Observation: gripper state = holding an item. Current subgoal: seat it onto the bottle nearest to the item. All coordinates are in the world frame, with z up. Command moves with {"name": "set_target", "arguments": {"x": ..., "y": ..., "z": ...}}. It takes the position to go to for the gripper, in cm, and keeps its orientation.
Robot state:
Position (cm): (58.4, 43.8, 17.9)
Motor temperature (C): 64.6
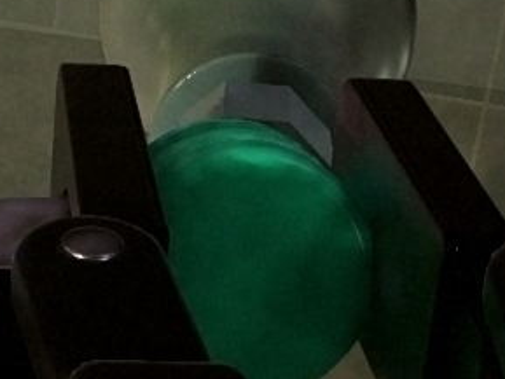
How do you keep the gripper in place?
{"name": "set_target", "arguments": {"x": 58.4, "y": 43.8, "z": 17.9}}
